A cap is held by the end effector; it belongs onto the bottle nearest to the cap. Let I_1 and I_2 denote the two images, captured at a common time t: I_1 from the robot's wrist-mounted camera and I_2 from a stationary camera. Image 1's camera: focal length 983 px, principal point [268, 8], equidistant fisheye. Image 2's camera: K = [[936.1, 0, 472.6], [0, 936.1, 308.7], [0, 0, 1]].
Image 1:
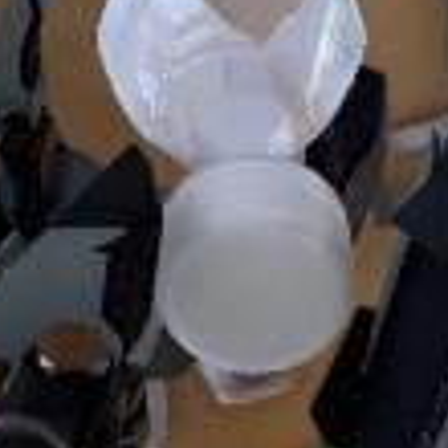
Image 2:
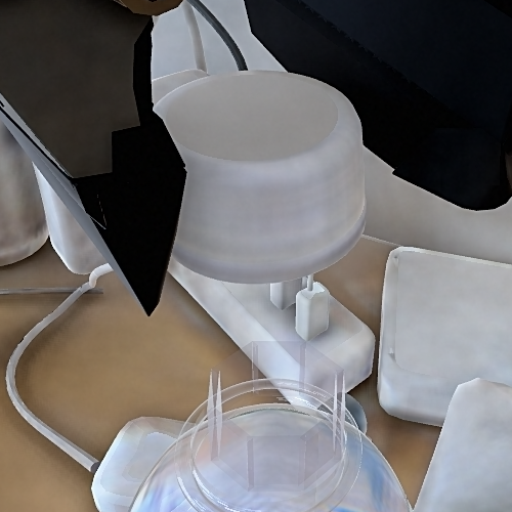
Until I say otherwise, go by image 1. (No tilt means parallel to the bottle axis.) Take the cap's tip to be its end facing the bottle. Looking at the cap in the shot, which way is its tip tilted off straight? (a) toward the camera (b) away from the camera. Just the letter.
b
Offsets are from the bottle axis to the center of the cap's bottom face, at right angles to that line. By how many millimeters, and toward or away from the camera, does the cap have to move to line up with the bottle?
3 mm away from the camera.
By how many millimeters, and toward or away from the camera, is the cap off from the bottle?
3 mm toward the camera.
